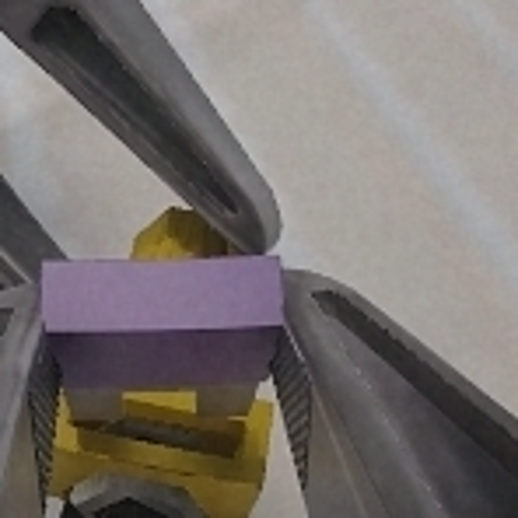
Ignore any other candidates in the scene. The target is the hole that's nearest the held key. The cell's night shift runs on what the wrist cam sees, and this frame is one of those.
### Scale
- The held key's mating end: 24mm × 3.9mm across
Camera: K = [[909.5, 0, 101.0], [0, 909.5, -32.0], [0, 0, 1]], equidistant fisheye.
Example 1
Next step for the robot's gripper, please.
Swing the held key's back end 3° to the right and 16° further from the camera, pivoting on its leading end. Twist it 12° clockwise, as seen from its back end. Then slide it straight in.
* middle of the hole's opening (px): (158,424)
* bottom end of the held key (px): (159,412)
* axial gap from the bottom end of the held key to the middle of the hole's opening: 3.1 mm
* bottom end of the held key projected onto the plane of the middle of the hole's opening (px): (157,424)
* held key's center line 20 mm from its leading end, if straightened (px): (179,329)
